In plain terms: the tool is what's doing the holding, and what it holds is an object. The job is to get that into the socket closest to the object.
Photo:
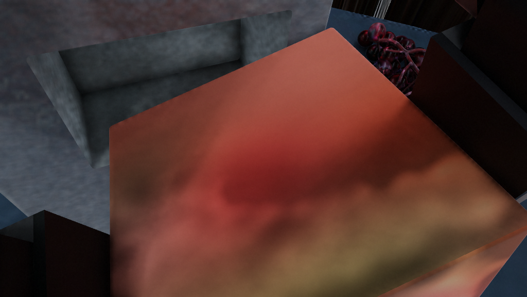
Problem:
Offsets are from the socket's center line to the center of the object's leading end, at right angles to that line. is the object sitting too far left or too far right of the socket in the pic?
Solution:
too far right

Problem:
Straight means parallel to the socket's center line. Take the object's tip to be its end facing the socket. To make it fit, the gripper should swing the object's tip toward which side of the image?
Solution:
Left

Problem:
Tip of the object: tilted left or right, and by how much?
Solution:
Right by 4°

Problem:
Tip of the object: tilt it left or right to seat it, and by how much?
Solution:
Left by 4°

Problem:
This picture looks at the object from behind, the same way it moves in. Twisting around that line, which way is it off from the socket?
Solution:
Counterclockwise.

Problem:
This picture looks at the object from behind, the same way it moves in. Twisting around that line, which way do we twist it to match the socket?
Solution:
Clockwise.

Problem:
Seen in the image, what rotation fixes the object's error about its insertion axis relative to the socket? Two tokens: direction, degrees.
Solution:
clockwise 17

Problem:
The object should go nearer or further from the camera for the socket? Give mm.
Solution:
Nearer, 7 mm.

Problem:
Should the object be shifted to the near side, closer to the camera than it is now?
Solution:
Yes

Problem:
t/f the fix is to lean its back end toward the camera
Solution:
false

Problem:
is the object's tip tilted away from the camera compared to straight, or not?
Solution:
yes

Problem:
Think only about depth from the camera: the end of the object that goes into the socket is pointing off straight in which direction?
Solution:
Away from the camera
